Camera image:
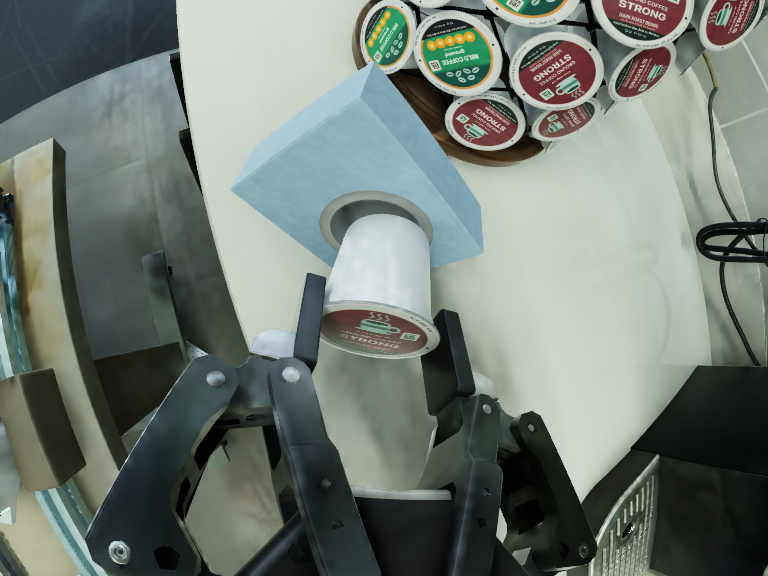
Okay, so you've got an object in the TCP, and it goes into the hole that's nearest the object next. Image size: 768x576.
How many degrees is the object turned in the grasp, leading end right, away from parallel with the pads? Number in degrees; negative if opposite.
3
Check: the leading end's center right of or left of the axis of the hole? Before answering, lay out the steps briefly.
Leading end at [387, 240], hole at [375, 232]
Gap along the axis ≈ 1.2 mm
Pushed straight in, it lands at [387, 238]
Its miss has a component of 13.0 px right
Scale that way ≈ 2.31 px/mm
Offset = 13.0 / 2.31 = 5.6 mm
Final answer: Right
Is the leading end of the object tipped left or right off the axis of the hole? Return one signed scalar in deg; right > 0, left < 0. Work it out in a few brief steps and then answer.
Leading end at [387, 240]
30 mm back along its center line: [377, 301]
If it were straight, that would be at [378, 300]
The difference has a component of 1.3 px left
At about 2.58 px/mm, that's 1.3 / 2.58 = 0.5 mm
Its rear end leans asin(0.5 / 30) = 1° that way, so its leading end points right
Final answer: 1
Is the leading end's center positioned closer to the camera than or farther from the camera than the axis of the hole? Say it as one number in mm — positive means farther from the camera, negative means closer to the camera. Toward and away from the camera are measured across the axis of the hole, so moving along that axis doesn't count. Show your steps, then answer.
Leading end at [387, 240], hole at [375, 232]
Gap along the axis ≈ 1.2 mm
Pushed straight in, it lands at [387, 238]
Its miss has a component of 3.9 px farther from the camera
Scale that way ≈ 1.46 px/mm
Offset = 3.9 / 1.46 = 2.7 mm
Final answer: 2.7
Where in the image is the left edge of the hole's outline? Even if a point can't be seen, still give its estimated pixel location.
[329, 225]
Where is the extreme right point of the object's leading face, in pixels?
[428, 248]
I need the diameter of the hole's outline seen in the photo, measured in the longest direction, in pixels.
92 px
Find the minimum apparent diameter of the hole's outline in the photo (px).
59 px
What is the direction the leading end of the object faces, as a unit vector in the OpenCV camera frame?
[0.14, -0.85, 0.50]
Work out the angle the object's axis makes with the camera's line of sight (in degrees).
52°
